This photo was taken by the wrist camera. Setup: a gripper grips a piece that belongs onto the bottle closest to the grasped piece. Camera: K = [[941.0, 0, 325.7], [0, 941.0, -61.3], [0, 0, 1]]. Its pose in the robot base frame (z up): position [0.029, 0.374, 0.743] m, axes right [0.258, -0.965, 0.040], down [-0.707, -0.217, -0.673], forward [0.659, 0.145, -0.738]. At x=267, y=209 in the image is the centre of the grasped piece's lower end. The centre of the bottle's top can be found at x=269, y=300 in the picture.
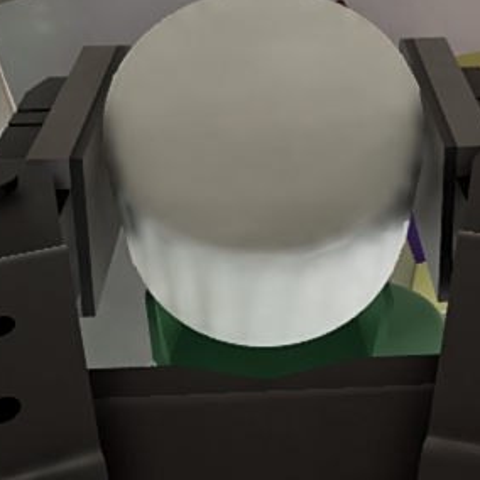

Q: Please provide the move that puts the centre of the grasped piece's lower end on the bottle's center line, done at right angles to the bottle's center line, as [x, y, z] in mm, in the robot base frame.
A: [-11.9, -4.1, 0.0]

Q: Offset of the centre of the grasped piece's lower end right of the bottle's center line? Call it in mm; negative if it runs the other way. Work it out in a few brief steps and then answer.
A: Bottom at x=267, y=209, bottle at x=269, y=300
Gap along the axis ≈ 4.1 mm
Pushed straight on, it lands at x=267, y=221
Its miss has a component of 1.3 px left
Scale that way ≈ 6.44 px/mm
Offset = 1.3 / 6.44 = 0.2 mm
=> -0.2

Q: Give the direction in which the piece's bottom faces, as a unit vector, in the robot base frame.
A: [0.06, 0.02, -1.00]

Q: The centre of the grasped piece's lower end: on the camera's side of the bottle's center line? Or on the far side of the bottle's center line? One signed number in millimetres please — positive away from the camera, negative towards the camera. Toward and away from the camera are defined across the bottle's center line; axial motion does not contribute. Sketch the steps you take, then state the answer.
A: Bottom at x=267, y=209, bottle at x=269, y=300
Gap along the axis ≈ 4.1 mm
Pushed straight on, it lands at x=267, y=221
Its miss has a component of 78.2 px away from the camera
Scale that way ≈ 6.22 px/mm
Offset = 78.2 / 6.22 = 12.6 mm
=> 12.6

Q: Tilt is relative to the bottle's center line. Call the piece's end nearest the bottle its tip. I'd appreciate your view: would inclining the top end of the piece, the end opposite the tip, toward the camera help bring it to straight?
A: No

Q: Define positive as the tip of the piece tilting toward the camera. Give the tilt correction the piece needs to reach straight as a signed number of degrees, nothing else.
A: 4

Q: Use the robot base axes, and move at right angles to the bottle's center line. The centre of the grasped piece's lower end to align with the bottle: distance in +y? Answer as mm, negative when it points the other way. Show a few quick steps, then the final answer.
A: Move right ≈ 0.2 mm, along [0.31, -0.95, 0.00]
Move away from the camera ≈ -12.6 mm, along [0.95, 0.31, 0.00]
y: 0.2 × -0.95 + -12.6 × 0.31 = -4.1 mm
=> -4.1

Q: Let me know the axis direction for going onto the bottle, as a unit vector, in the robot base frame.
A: [0.00, 0.00, -1.00]

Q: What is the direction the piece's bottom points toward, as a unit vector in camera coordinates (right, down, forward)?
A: [-0.05, 0.62, 0.78]

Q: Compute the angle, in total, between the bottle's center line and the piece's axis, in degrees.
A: 4
